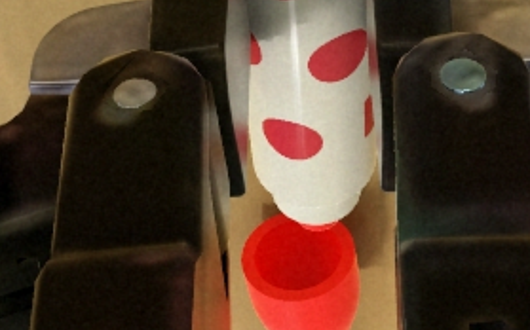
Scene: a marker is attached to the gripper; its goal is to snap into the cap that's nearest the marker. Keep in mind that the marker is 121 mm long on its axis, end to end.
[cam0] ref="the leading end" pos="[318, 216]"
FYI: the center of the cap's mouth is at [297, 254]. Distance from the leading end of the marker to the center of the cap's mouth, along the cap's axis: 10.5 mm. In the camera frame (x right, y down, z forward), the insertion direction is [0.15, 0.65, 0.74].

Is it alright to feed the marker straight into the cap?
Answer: No. Tilt the marker's back end 4 degrees to the left and 7 degrees further from the camera, pivoting on its leading end. Shift the marker 4.1 mm to the left and 2.0 mm further from the camera. Then guide it straight in.
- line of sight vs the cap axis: 38 degrees
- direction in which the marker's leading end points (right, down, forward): [0.07, 0.56, 0.82]
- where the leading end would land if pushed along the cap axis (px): [326, 259]
